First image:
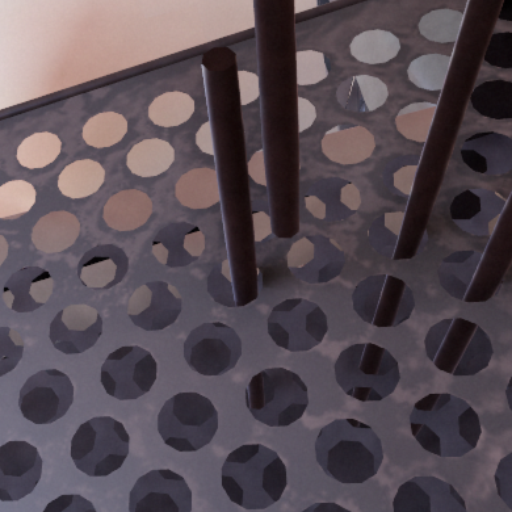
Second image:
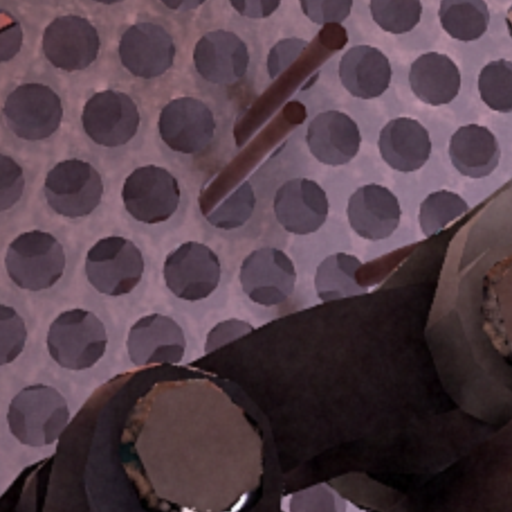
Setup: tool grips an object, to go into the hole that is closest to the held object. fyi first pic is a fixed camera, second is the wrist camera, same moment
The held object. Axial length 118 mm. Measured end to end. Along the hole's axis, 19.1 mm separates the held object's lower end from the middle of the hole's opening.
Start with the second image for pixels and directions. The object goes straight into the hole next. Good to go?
Not yet. Move the object 3 mm to the far side. Then guide it straight in.

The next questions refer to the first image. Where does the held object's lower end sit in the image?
[285, 226]

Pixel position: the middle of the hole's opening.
[296, 324]

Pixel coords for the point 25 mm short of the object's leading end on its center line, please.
[279, 64]

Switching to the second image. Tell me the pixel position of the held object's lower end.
[366, 276]

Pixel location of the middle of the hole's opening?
[342, 282]

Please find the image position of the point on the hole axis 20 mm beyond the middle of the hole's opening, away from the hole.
[387, 264]

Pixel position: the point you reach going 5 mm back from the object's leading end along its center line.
[379, 271]

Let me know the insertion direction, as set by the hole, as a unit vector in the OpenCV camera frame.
[-0.29, 0.26, 0.92]

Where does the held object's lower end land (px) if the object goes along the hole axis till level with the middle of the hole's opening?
[324, 292]

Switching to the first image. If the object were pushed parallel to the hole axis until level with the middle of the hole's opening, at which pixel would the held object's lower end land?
[289, 306]
